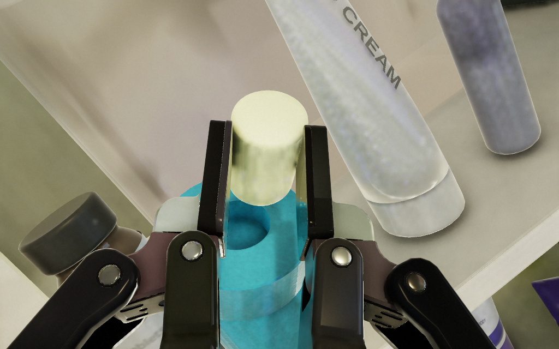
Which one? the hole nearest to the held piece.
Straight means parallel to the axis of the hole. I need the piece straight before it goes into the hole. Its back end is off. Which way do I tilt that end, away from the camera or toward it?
Away from the camera.
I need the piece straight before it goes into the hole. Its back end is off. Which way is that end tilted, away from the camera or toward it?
Toward the camera.
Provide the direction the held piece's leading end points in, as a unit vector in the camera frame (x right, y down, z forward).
[-0.11, 0.58, 0.81]
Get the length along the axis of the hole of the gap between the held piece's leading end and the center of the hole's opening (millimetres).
26.8
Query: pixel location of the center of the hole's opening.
(238, 223)
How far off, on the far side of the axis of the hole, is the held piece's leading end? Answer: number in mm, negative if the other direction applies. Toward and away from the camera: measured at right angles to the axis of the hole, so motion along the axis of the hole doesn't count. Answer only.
-1.3
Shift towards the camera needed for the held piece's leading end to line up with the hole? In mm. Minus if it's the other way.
-1.3
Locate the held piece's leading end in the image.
(260, 179)
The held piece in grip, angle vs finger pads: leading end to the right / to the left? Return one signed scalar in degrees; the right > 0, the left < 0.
-1
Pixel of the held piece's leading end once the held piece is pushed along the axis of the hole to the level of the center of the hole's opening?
(260, 225)
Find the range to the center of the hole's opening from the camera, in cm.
18.2 cm
